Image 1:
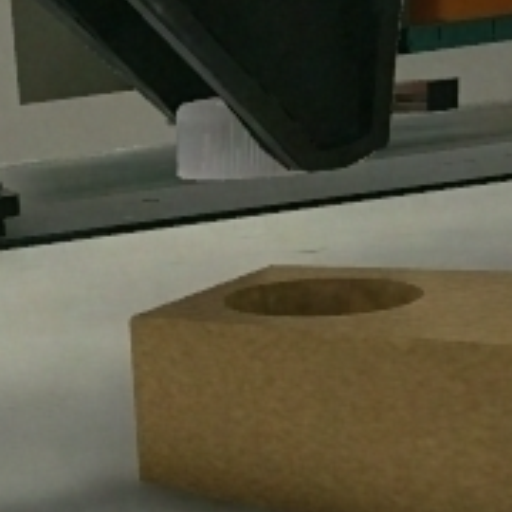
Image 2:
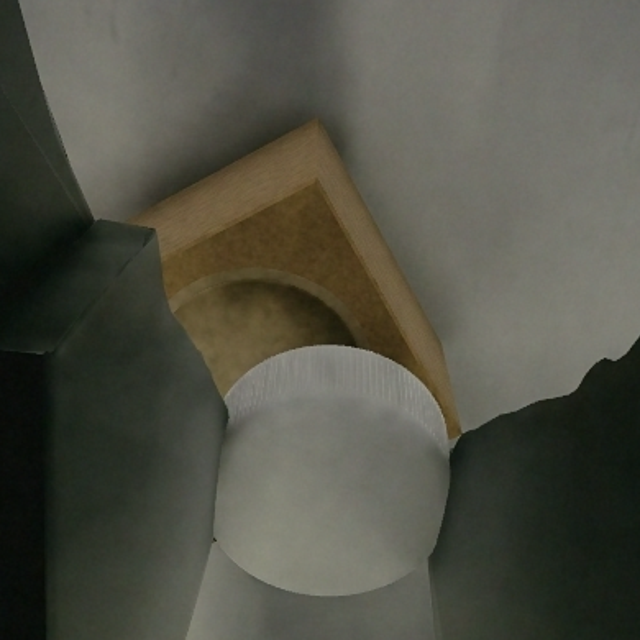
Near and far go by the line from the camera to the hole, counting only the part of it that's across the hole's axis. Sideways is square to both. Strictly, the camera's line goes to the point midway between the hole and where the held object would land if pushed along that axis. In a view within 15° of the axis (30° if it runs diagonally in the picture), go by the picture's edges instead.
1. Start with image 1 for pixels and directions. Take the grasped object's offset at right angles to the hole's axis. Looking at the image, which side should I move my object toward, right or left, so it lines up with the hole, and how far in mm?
Right, 6.9 mm
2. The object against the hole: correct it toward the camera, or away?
toward the camera
